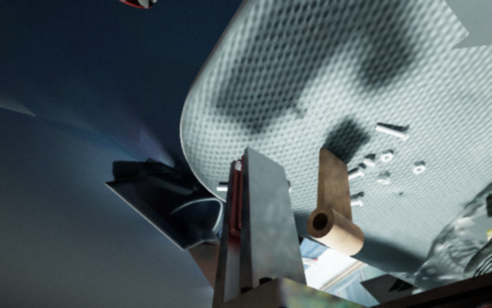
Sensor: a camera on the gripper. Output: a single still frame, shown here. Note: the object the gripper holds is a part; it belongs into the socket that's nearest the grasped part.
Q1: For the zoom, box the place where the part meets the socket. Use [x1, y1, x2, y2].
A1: [260, 160, 360, 260]
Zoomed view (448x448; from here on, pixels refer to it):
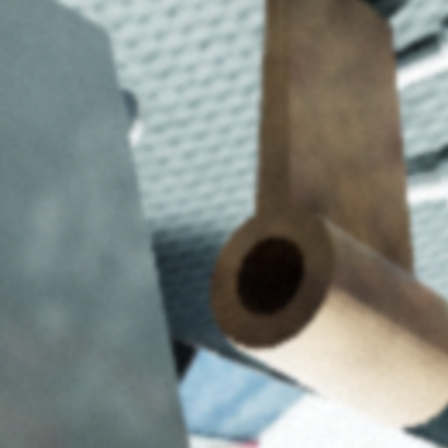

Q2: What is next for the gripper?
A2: Tilt the part's tail end 6 degrees toward the top of the picture and 4 degrees further from the camera, pivoting on its leading end. Move the part 6.6 mm toward the bottom of the picture and 10.1 mm nearer to the camera. Then push it straight in.
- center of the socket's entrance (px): x=269, y=275
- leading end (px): x=130, y=125
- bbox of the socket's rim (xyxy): [236, 236, 303, 315]
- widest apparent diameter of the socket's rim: 84 px
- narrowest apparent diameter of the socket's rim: 62 px
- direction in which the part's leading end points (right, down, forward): [0.80, 0.39, 0.46]
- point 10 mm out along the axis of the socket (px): x=214, y=242
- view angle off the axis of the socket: 45 degrees
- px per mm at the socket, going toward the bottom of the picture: 8.1

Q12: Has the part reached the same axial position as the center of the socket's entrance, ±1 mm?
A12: no
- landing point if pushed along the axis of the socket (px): x=246, y=199
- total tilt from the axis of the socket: 8 degrees
